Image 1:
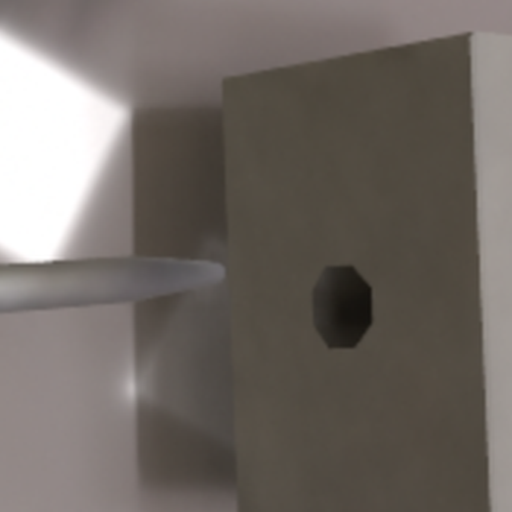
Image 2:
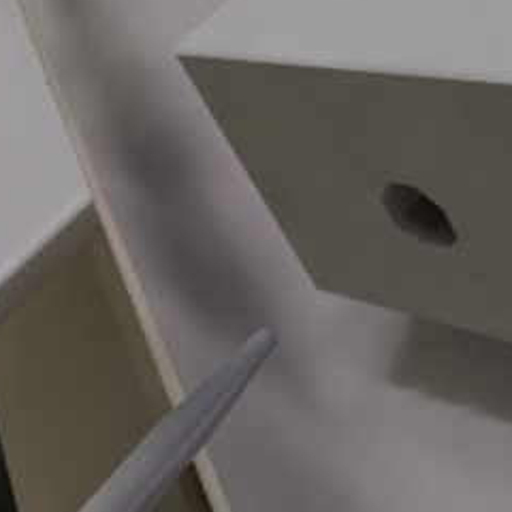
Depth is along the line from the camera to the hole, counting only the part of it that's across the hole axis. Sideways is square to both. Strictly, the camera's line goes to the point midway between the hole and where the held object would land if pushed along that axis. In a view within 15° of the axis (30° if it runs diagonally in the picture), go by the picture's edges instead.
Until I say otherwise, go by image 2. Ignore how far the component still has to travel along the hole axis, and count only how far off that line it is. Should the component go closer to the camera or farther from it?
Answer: Closer
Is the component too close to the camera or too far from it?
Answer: Too far
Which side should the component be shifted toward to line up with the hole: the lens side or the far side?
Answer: the lens side
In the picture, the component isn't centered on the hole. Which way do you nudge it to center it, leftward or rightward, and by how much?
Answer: Rightward, 4.2 mm
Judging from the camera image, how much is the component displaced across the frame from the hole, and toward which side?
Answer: 4.2 mm toward the left
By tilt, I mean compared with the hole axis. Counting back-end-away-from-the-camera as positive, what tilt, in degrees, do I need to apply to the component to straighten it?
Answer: 3.0 degrees
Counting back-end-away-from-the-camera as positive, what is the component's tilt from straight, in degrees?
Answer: -3.0 degrees
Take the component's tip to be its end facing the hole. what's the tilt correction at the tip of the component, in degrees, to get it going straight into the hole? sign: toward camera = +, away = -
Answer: +3.0°
